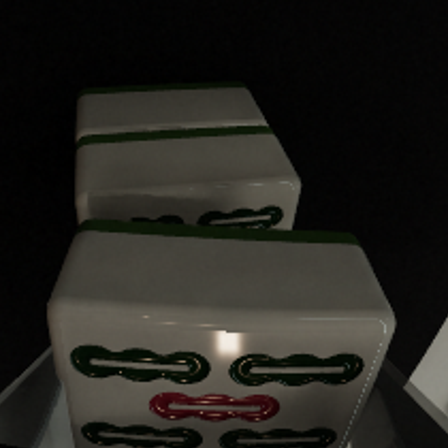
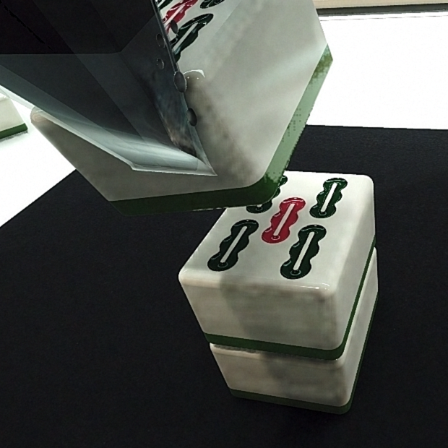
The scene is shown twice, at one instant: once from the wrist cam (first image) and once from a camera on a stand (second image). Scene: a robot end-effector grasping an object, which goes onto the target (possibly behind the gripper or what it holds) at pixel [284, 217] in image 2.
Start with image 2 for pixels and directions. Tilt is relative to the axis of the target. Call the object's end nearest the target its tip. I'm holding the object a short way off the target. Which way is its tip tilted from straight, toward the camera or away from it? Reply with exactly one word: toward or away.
away
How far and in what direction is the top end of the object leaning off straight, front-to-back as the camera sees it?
4.3° toward the camera
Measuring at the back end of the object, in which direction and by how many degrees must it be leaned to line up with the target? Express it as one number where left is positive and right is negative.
-15.8°
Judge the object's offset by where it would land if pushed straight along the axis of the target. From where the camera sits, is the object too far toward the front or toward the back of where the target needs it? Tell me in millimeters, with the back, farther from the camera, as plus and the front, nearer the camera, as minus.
+2.9 mm
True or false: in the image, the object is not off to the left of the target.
False
